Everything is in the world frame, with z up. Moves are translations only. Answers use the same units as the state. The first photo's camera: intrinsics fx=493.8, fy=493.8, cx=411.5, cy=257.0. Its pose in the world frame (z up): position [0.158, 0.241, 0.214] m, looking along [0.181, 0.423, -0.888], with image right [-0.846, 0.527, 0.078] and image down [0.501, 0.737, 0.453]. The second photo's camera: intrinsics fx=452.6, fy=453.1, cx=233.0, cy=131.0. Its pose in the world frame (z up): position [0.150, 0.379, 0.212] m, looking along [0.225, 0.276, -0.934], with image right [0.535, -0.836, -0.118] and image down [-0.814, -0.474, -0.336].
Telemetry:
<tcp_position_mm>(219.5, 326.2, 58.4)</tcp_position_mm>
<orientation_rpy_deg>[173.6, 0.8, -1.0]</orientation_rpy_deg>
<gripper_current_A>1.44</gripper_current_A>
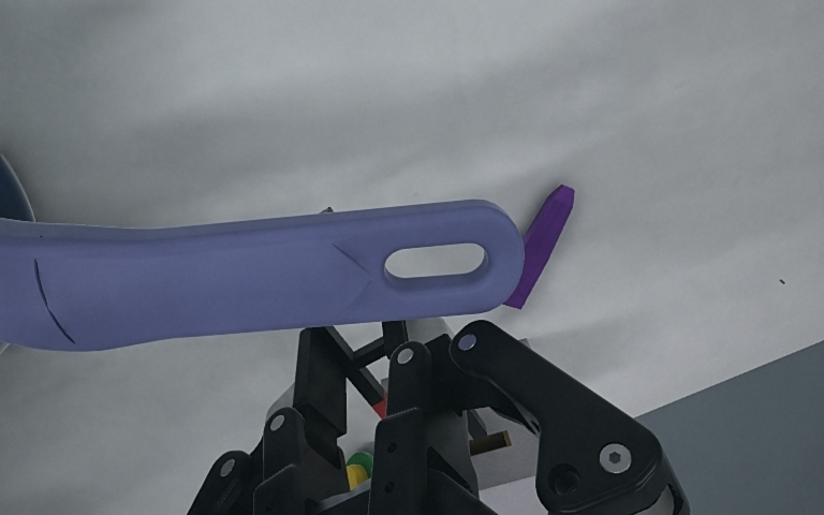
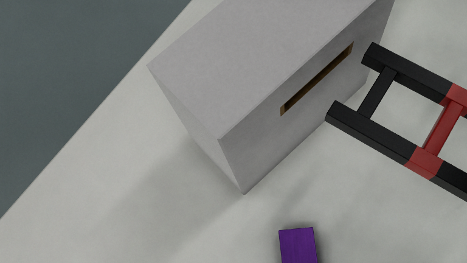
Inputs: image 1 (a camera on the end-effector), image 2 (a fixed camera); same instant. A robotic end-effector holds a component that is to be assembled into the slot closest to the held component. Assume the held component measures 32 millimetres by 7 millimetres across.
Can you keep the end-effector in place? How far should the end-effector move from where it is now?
(0.0, 0.0, 0.0)
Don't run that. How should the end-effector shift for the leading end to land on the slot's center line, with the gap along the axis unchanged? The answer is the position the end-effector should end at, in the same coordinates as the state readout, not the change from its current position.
(214.2, 327.7, 54.3)
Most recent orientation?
[173.6, 0.8, -1.0]
